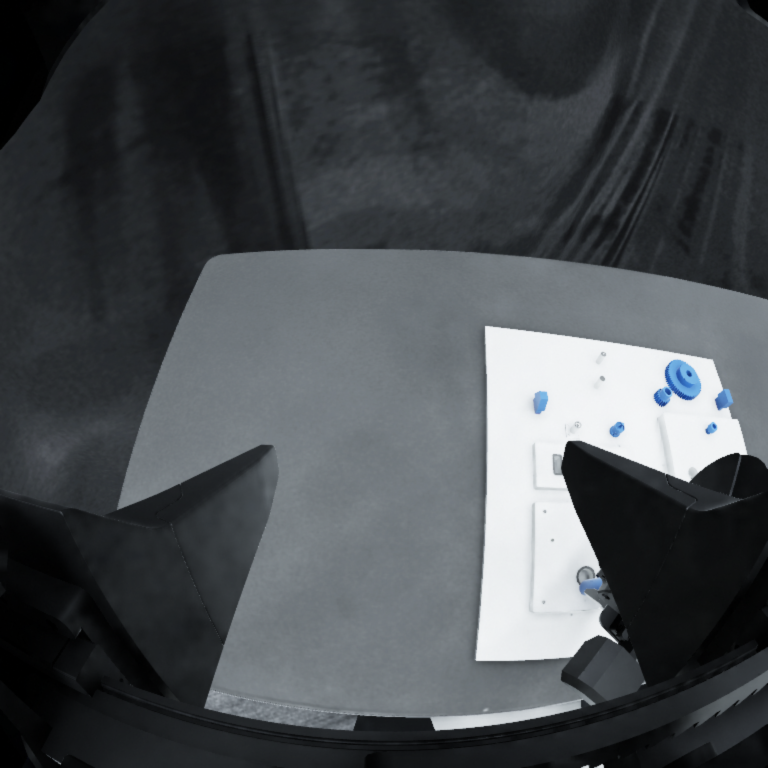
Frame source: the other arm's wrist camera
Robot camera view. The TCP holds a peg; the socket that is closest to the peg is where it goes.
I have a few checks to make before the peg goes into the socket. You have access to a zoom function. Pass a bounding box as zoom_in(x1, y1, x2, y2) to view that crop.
zoom_in(550, 550, 650, 650)
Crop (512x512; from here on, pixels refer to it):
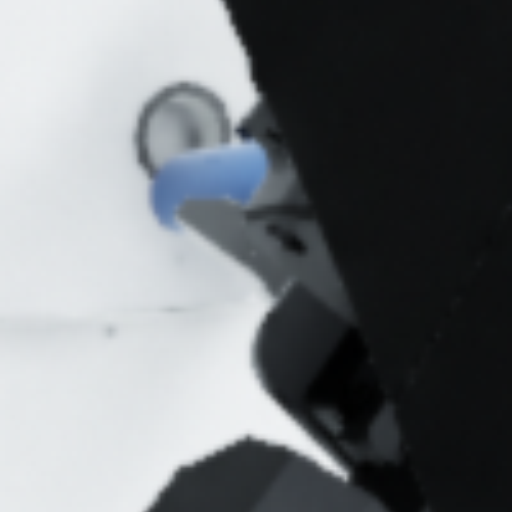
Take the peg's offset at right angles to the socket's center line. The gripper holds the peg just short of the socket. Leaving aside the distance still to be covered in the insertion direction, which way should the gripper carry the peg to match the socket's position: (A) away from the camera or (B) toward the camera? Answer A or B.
A
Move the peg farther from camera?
Yes
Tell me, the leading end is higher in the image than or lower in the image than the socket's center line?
lower
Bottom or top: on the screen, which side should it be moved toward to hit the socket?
top
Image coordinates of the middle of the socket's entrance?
(184, 137)
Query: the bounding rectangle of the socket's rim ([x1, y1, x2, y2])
[147, 94, 221, 179]
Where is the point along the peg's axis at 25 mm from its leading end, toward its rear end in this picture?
(246, 185)
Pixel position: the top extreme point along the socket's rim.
(179, 94)
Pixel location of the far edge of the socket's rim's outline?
(222, 129)
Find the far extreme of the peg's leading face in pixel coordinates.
(221, 186)
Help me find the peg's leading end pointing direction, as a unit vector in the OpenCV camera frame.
[0.03, 0.52, 0.85]
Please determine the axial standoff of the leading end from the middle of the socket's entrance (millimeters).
2 mm
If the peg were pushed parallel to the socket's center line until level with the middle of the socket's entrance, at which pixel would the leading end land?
(181, 194)
